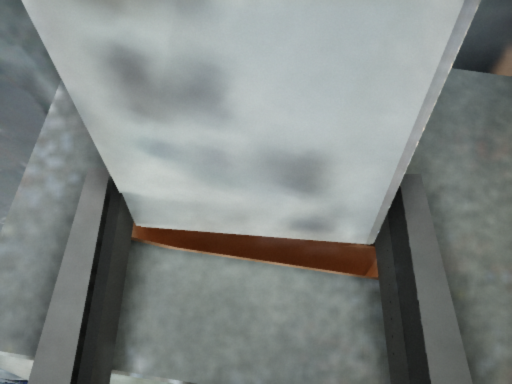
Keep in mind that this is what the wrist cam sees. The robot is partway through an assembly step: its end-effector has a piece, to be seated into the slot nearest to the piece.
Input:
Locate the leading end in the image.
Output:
(254, 230)
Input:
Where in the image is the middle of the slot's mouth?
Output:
(255, 243)
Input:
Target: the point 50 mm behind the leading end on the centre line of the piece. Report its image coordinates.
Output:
(244, 66)
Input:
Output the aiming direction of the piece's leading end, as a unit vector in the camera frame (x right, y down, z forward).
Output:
[0.02, 0.47, 0.88]
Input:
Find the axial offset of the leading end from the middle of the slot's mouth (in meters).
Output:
0.0035 m
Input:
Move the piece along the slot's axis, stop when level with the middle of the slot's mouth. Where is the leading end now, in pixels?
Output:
(254, 236)
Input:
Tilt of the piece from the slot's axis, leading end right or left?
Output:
Right
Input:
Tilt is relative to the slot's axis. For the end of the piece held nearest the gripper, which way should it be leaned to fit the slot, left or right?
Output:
right
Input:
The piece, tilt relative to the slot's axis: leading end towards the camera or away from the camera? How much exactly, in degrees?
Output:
Towards, 0.9°
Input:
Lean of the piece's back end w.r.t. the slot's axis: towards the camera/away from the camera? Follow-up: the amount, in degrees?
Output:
Away, 0.9°
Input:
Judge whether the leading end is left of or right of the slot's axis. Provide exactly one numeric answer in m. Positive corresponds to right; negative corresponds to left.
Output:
-0.0004
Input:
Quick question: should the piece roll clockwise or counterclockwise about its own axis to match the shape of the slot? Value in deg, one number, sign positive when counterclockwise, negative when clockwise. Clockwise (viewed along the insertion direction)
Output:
-2.9
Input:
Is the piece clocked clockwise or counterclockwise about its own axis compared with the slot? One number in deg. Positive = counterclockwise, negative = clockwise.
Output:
2.9
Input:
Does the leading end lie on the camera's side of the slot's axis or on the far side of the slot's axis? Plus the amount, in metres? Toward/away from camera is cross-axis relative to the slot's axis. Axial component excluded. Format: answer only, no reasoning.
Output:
Far side, 0.0015 m
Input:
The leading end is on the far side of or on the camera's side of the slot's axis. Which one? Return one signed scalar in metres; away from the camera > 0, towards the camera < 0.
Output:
0.0015
